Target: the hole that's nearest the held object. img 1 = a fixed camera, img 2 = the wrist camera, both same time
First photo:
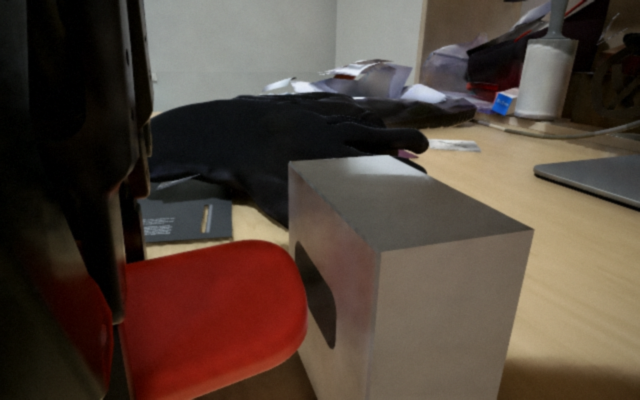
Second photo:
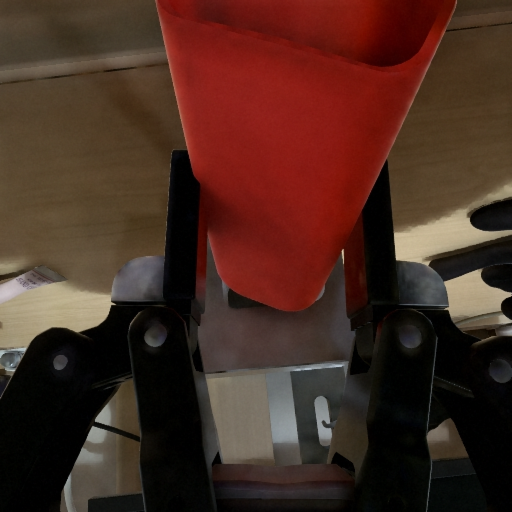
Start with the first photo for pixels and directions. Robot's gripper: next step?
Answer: Tilt the held object's back end 7 deg up in the image and 7 deg toward the camera, pivoting on its leading end. Roll it 27 deg counterclockwise, as seen from its back end. Shift the held object 1.1 mm down in the image and 3.8 mm away from the camera. Then guide it straight in.
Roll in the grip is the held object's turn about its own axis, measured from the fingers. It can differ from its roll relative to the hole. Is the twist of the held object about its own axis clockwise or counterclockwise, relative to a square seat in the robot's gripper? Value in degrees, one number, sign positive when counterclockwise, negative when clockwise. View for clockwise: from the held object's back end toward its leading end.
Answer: -21
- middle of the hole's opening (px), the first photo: [312, 288]
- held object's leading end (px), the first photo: [301, 286]
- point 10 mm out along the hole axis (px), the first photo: [279, 294]
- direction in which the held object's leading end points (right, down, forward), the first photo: [0.95, -0.23, 0.22]
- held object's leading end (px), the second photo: [268, 287]
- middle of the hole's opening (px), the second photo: [273, 282]
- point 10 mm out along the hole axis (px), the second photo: [274, 275]
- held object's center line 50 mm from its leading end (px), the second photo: [275, 213]
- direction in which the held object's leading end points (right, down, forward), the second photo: [-0.01, 0.47, 0.88]
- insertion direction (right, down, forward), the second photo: [0.01, 0.31, 0.95]
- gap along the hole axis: 4.0 mm
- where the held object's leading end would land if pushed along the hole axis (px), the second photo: [268, 290]
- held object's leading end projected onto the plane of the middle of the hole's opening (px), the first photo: [315, 284]
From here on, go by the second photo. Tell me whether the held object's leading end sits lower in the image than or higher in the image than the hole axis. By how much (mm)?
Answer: lower, 3.2 mm
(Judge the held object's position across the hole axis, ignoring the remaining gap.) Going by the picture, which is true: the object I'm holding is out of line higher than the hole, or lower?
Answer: lower
